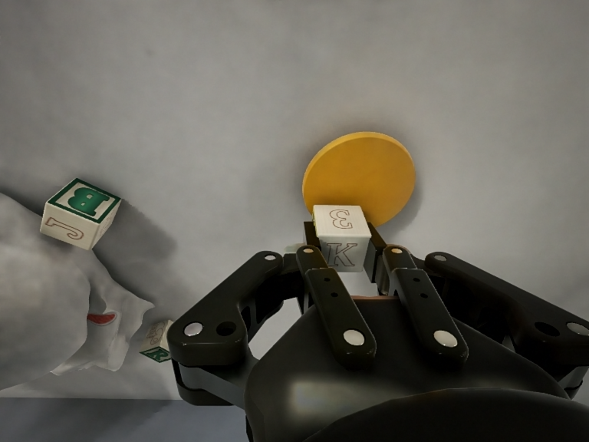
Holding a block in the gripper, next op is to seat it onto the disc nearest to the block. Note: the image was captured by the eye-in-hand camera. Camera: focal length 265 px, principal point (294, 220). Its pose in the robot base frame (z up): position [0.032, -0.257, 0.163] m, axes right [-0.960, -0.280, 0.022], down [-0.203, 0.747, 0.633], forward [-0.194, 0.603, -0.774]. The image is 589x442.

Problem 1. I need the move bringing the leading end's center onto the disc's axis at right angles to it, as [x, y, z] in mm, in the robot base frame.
[-8.5, -24.0, 0.0]
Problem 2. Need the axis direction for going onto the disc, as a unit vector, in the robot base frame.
[0.00, 0.00, -1.00]
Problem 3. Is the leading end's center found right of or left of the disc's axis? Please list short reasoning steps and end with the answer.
Leading end at (334, 223), disc at (358, 190)
Gap along the axis ≈ 7.2 mm
Pushed straight on, it lands at (332, 216)
Its miss has a component of 32.2 px left
Scale that way ≈ 1.53 px/mm
Offset = 32.2 / 1.53 = 21.0 mm
So: left
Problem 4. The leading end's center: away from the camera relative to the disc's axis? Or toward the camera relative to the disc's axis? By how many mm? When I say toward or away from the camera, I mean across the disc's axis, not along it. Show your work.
Leading end at (334, 223), disc at (358, 190)
Gap along the axis ≈ 7.2 mm
Pushed straight on, it lands at (332, 216)
Its miss has a component of 17.2 px away from the camera
Scale that way ≈ 1.19 px/mm
Offset = 17.2 / 1.19 = 14.5 mm
So: away, 14.5 mm
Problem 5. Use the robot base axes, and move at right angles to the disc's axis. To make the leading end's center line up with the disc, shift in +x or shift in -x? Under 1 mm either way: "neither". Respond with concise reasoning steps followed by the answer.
Move right ≈ 21.0 mm, along [-0.81, -0.59, 0.00]
Move away from the camera ≈ -14.4 mm, along [-0.59, 0.81, 0.00]
x: 21.0 × -0.81 + -14.4 × -0.59 = -8.5 mm
So: -x
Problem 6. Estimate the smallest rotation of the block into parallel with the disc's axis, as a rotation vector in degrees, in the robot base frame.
[-2, -1, 0]
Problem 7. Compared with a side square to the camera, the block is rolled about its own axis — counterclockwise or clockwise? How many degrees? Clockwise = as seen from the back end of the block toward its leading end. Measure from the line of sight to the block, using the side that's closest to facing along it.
clockwise, 17°
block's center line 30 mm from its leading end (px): (341, 255)
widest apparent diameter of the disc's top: 116 px
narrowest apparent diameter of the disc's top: 92 px
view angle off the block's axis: 39°
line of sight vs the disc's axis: 36°
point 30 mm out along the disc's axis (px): (370, 220)
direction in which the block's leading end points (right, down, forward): [-0.02, -0.60, 0.80]
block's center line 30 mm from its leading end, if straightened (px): (341, 256)
